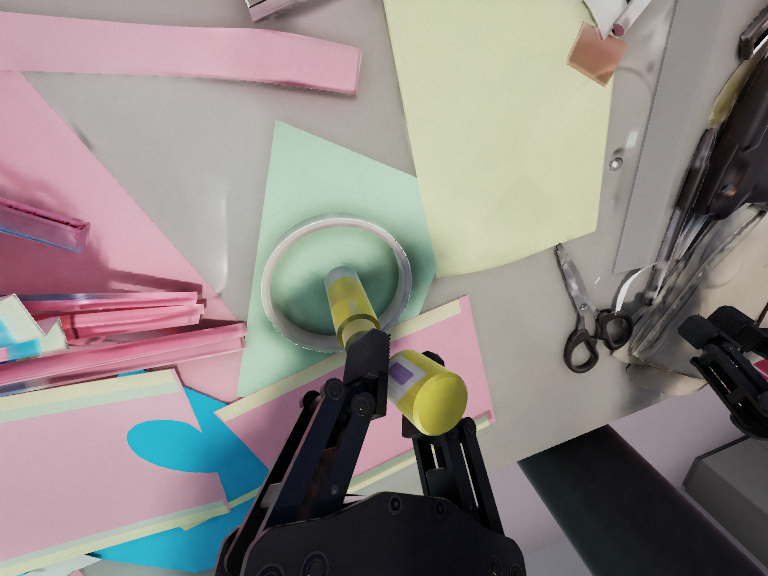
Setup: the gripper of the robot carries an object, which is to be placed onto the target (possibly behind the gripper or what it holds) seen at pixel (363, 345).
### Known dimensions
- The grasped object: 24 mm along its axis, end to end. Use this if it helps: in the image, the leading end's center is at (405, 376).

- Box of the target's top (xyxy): [345, 330, 381, 360]

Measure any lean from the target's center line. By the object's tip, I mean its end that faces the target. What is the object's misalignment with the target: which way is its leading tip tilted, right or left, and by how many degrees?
Left, 16.3 degrees

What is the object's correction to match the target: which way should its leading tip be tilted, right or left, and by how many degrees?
Right, 16.3 degrees
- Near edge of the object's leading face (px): (394, 354)
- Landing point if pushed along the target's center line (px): (386, 336)
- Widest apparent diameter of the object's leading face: 56 px
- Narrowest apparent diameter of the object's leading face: 45 px

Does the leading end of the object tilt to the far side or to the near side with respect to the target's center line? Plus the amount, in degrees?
Far side, 13.5°

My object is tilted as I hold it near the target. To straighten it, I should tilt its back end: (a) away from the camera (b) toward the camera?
a
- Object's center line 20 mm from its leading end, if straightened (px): (424, 419)
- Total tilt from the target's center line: 21.0°
